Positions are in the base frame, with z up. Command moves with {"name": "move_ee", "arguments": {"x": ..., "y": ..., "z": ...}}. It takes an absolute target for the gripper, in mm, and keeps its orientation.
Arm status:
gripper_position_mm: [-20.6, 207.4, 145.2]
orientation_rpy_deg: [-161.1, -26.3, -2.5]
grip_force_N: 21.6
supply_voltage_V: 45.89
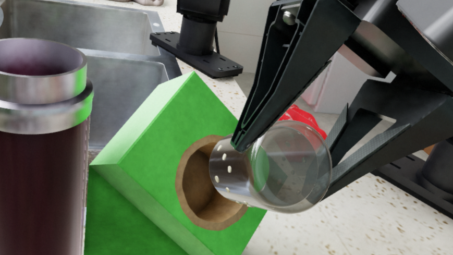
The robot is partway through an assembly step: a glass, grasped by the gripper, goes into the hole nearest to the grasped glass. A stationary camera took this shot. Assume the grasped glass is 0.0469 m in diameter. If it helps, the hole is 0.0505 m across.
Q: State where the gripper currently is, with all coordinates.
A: [-20.6, 207.4, 145.2]
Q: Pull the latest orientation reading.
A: [-161.1, -26.3, -2.5]
